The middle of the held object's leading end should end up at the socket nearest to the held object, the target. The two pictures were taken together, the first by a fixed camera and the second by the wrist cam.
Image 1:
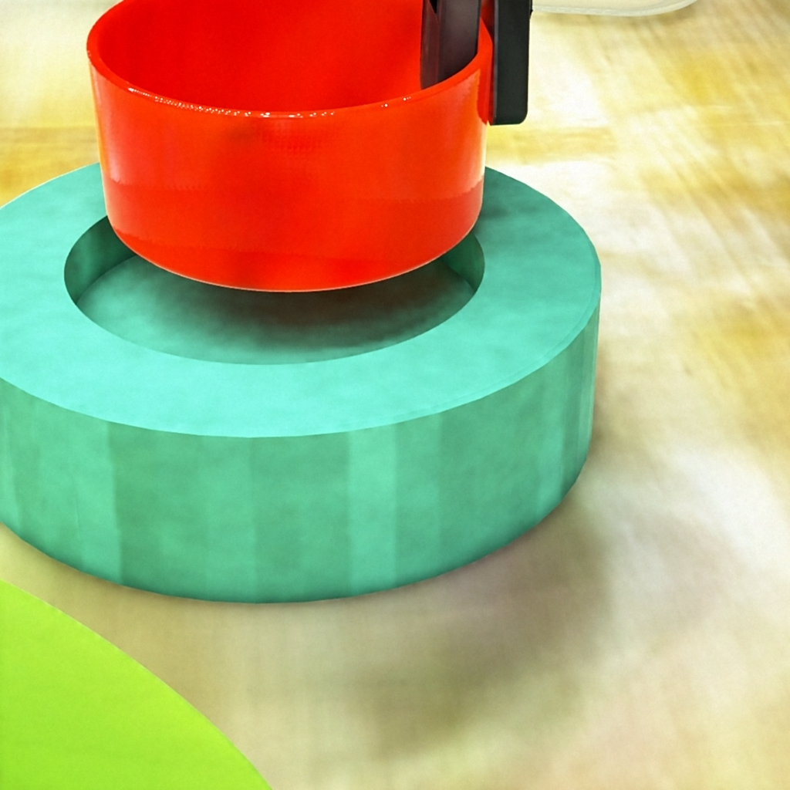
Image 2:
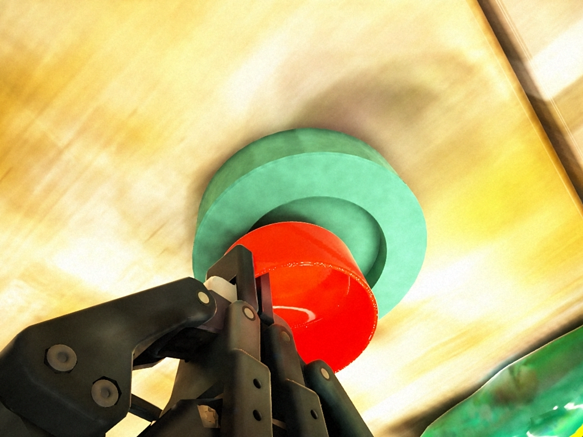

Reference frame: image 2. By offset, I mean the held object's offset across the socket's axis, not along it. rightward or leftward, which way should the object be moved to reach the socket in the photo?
rightward
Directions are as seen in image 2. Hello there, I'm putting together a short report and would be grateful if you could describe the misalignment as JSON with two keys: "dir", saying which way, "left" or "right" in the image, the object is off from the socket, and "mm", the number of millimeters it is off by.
{"dir": "left", "mm": 15.4}
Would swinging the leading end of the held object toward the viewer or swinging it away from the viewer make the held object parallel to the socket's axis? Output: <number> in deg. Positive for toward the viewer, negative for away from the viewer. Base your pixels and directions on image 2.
0.7
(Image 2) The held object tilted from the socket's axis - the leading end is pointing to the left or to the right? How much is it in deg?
1.3° left
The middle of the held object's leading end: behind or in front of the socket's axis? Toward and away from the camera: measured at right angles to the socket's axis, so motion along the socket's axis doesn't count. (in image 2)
Behind
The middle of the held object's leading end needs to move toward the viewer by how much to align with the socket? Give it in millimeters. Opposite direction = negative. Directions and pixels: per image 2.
3.8
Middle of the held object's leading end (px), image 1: (295, 205)
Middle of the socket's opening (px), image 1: (275, 260)
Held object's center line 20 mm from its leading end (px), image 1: (292, 107)
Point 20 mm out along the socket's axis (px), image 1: (272, 160)
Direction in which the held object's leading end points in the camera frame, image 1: [0.00, 0.84, 0.54]
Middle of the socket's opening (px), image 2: (313, 263)
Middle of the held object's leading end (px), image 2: (285, 280)
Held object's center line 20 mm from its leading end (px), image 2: (291, 307)
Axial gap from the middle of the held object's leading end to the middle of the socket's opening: 3.8 mm
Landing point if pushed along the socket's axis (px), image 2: (284, 276)
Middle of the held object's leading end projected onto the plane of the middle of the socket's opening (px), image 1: (295, 223)
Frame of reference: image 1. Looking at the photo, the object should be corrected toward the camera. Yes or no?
Yes
